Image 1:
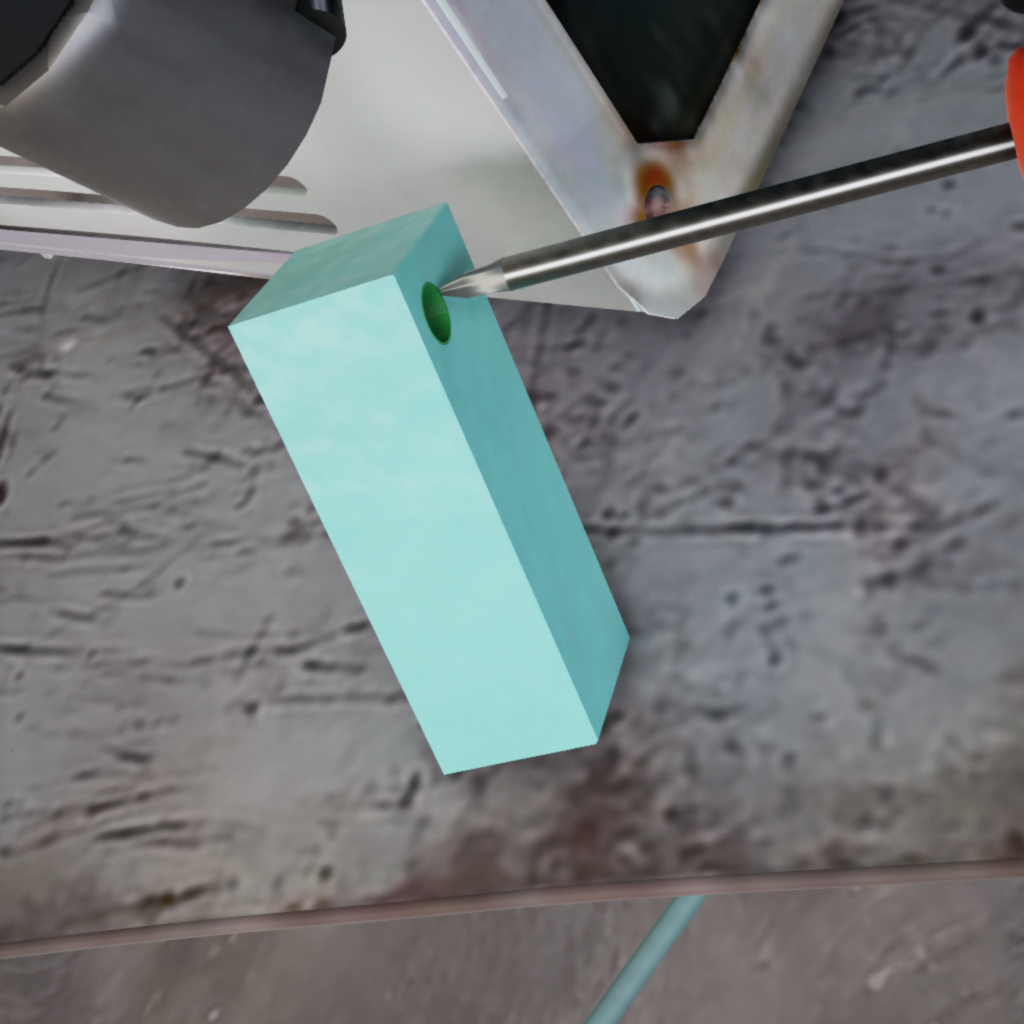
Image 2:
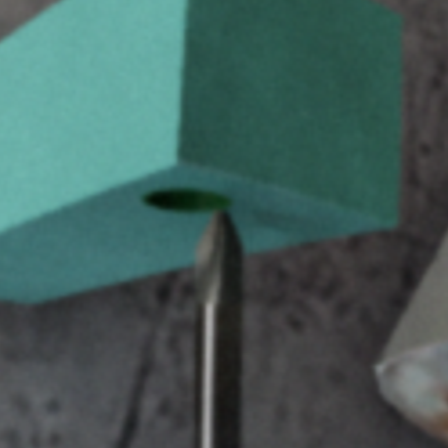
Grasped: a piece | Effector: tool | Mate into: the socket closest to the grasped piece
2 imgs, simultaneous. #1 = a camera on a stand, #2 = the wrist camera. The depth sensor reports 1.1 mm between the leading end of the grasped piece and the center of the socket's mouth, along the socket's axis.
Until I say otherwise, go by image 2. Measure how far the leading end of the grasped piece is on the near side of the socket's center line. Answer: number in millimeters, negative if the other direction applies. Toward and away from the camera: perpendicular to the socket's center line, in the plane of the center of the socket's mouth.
0

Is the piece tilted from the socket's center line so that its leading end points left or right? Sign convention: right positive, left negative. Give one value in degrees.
-2

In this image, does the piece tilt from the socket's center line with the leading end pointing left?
yes

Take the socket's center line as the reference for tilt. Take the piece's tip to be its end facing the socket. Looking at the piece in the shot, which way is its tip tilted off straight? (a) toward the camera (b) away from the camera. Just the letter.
a

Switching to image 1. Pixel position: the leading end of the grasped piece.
(442, 291)

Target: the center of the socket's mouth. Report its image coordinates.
(436, 313)

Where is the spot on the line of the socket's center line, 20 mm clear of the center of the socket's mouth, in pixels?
(543, 280)

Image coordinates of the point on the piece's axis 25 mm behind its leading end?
(580, 254)

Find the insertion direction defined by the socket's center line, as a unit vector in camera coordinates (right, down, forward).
[-0.90, 0.23, 0.36]

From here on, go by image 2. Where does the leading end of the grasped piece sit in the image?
(220, 211)

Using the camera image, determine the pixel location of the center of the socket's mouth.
(186, 201)

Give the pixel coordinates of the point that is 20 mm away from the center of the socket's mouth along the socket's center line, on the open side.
(179, 357)

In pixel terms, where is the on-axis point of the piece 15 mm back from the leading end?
(218, 329)

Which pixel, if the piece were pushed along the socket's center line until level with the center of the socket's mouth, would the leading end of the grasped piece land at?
(221, 202)

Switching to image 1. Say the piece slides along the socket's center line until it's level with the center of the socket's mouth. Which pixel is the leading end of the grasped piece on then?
(436, 293)

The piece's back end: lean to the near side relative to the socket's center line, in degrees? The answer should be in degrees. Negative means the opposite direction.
-6

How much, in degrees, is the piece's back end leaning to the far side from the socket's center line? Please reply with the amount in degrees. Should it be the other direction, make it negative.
6
